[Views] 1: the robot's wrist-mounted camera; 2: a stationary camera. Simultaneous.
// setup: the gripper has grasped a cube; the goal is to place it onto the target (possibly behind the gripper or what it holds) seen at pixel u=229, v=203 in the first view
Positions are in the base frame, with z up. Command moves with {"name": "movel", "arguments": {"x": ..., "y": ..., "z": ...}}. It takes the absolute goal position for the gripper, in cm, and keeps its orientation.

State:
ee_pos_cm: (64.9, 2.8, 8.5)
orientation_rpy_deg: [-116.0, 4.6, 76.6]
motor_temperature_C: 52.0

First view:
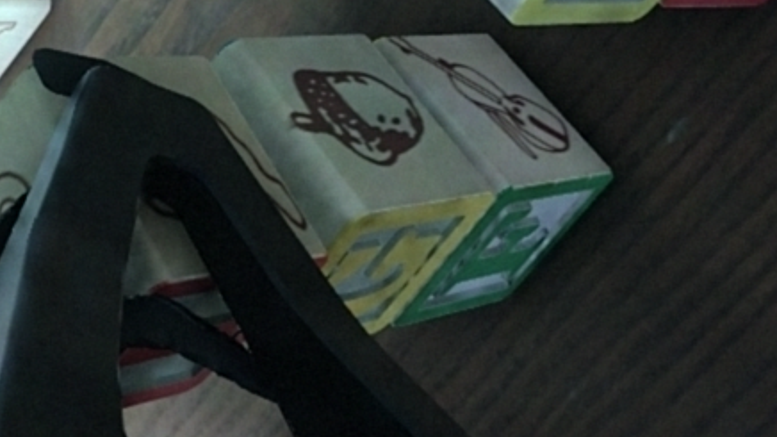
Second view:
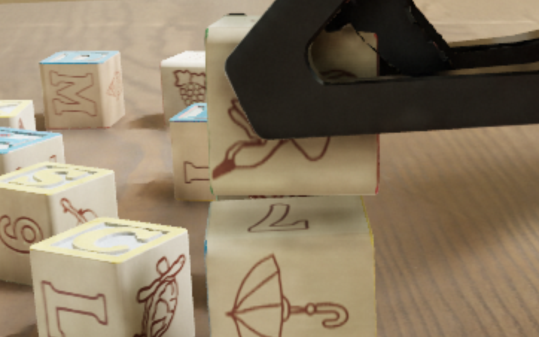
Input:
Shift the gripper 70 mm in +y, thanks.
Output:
{"name": "movel", "arguments": {"x": 64.9, "y": 9.8, "z": 8.5}}
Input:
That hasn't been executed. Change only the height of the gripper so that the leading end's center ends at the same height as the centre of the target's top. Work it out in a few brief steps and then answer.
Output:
Now at (64.9, 2.8, 8.5)
Move by (0.0, 0.0, -0.7)
x: 64.9 + 0.0 = 64.9
y: 2.8 + 0.0 = 2.8
z: 8.5 - 0.7 = 7.8
=> {"name": "movel", "arguments": {"x": 64.9, "y": 2.8, "z": 7.8}}
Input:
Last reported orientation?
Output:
[-116.0, 4.6, 76.6]
